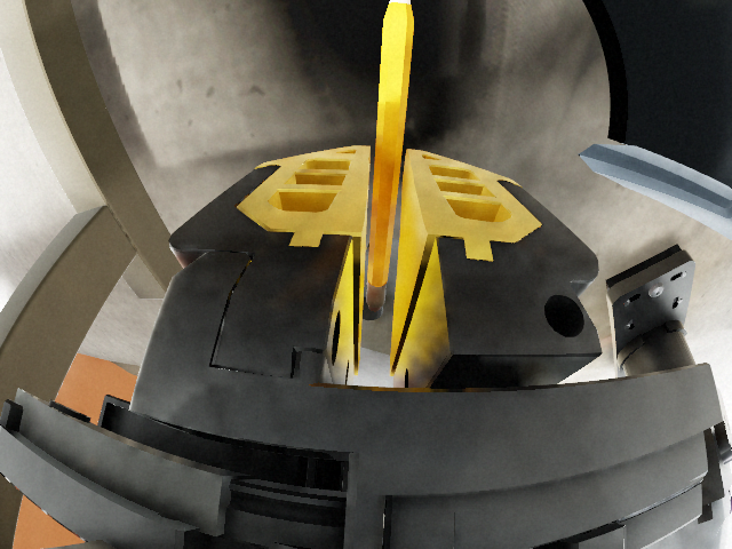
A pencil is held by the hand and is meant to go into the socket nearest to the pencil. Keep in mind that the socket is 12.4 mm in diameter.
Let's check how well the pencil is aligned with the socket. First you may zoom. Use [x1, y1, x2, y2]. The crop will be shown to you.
[320, 220, 440, 340]
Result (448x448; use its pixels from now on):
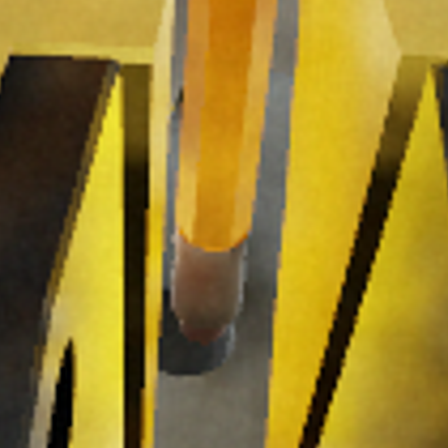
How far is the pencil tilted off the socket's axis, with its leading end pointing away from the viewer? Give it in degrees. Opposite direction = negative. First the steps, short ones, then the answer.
If it were straight, the pencil would be seen about 38° from end-on
It's seen about 42° from end-on
Its back end leans 42 - 38 = 4° away from the viewer, so its leading end points toward the viewer
=> -4
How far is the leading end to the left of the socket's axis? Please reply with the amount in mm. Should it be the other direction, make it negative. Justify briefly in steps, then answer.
Leading end at (203, 326), socket at (180, 330)
Gap along the axis ≈ 0.2 mm
Pushed straight in, it lands at (202, 328)
Its miss has a component of 21.8 px to the right
Scale that way ≈ 8.86 px/mm
Offset = 21.8 / 8.86 = 2.5 mm
=> -2.5
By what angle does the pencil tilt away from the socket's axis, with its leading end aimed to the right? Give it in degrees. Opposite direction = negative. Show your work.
Leading end at (203, 326)
30 mm back along its center line: (222, 118)
If it were straight, that would be at (239, 135)
The difference has a component of 19.2 px to the left
At about 10.49 px/mm, that's 19.2 / 10.49 = 1.8 mm
Its back end leans asin(1.8 / 30) = 3° that way, so its leading end points to the right
=> 3
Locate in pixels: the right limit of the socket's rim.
(235, 340)
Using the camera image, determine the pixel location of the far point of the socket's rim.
(188, 288)
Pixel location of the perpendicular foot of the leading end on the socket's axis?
(180, 329)
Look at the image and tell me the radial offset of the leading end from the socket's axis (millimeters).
2.6 mm
